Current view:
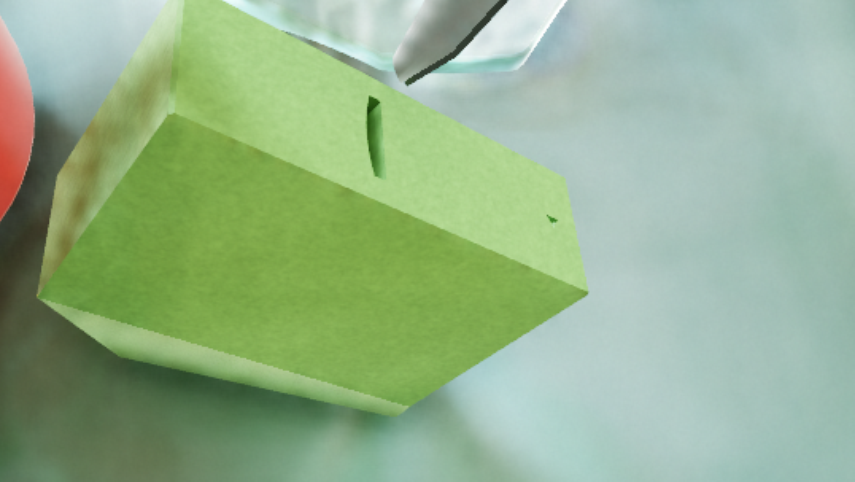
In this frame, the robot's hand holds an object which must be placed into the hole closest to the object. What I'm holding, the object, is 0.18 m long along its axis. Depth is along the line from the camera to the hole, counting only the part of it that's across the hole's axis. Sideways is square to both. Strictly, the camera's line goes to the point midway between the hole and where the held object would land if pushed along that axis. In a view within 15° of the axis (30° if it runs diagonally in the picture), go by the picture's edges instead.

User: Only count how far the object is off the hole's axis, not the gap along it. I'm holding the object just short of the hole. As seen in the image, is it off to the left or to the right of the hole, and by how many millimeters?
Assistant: To the left, 4 mm
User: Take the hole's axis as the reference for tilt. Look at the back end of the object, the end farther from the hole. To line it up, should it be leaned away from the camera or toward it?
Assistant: Toward it
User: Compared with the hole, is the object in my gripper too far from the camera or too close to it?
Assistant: It's too close to the camera.
